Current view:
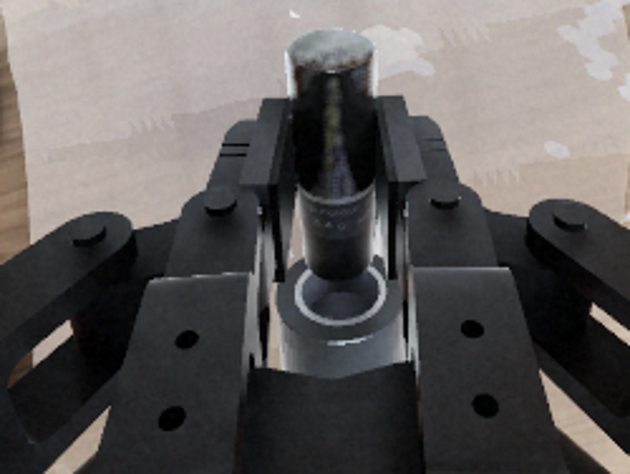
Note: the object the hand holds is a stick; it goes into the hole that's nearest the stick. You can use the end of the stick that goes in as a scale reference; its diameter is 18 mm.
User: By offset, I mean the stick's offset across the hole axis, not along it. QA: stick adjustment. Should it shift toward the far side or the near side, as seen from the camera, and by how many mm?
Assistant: Near side, 4.3 mm

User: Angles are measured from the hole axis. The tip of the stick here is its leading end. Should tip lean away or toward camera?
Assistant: toward

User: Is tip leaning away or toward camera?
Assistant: away

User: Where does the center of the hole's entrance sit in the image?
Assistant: (340,289)

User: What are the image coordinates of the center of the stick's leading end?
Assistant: (338,255)

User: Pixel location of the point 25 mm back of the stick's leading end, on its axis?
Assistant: (336,184)

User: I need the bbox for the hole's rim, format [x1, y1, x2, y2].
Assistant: [301, 262, 379, 320]

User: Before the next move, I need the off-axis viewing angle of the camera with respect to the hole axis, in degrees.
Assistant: 46

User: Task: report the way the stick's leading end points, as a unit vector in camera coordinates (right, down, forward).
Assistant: [0.00, 0.82, 0.57]

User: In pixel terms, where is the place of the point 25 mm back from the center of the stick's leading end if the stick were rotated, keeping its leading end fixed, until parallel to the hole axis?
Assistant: (335,174)

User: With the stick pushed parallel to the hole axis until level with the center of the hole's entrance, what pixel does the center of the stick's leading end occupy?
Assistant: (339,277)

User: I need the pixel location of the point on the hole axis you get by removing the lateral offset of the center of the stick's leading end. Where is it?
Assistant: (339,267)
